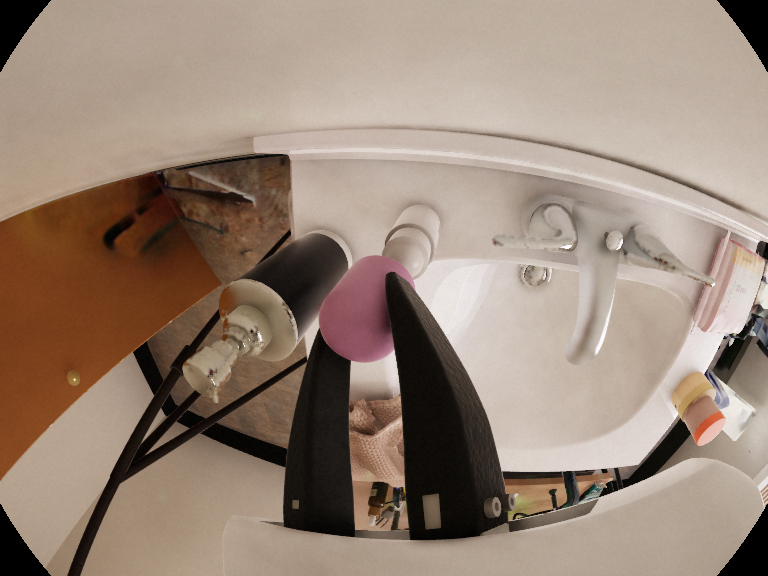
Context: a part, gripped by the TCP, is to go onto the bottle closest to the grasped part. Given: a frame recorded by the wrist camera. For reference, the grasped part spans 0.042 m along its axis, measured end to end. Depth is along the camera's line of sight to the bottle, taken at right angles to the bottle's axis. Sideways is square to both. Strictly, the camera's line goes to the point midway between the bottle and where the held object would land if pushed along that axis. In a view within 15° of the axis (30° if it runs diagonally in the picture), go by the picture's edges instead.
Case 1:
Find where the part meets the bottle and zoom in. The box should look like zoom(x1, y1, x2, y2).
zoom(300, 230, 420, 350)
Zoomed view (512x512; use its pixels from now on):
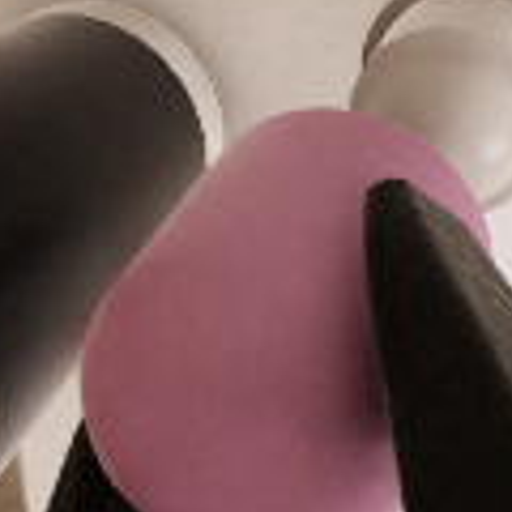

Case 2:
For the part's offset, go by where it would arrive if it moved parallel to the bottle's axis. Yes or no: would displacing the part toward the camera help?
Yes

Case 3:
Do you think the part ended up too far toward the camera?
No

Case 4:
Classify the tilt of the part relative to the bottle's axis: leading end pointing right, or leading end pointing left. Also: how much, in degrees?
1° right

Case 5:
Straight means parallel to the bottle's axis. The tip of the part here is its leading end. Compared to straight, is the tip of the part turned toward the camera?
Yes

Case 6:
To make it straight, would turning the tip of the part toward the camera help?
No
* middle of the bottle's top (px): [435, 151]
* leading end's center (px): [341, 249]
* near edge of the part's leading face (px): [398, 123]
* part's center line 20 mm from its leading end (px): [291, 339]
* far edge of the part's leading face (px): [290, 360]
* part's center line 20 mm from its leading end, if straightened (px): [299, 329]
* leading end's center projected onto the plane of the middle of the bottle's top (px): [392, 149]
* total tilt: 5°
